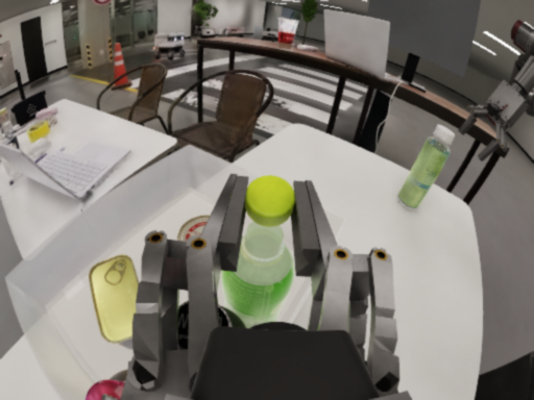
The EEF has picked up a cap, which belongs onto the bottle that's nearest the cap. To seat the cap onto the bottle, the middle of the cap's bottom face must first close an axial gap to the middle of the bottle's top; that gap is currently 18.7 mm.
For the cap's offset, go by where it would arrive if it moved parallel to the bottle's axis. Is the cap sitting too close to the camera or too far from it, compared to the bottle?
Too far
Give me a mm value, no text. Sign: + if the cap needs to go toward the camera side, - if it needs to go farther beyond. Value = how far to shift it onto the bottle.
8.3
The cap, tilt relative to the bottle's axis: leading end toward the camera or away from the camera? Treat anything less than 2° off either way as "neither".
Away
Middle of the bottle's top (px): (264, 233)
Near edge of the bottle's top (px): (262, 248)
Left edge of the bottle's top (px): (245, 230)
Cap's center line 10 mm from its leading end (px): (270, 196)
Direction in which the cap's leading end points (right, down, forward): [-0.06, 0.50, 0.86]
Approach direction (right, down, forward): [-0.11, 0.73, 0.68]
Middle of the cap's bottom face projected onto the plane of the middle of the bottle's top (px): (266, 224)
